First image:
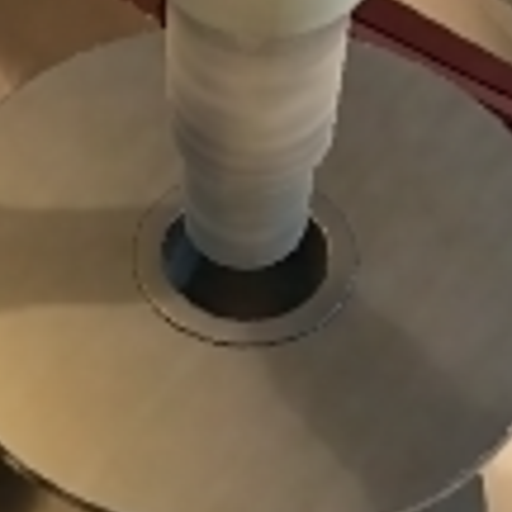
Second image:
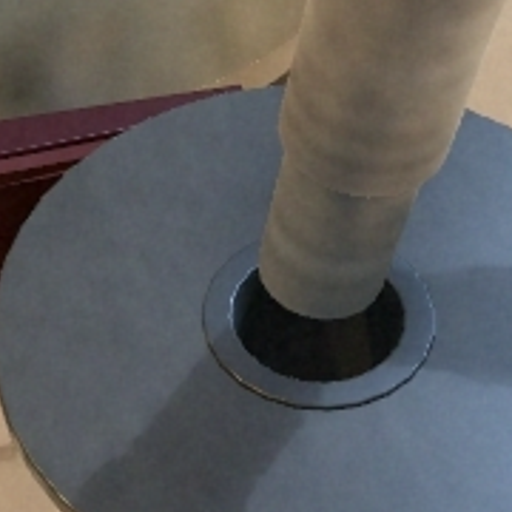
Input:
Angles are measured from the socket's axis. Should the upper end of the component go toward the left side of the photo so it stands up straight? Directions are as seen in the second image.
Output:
Yes
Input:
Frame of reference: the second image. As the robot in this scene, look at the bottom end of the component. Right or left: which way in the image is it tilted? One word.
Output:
left
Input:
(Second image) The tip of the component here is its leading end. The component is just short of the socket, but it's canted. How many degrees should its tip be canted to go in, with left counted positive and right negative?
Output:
-7°
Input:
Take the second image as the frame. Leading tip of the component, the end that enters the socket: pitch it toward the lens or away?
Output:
Toward the lens
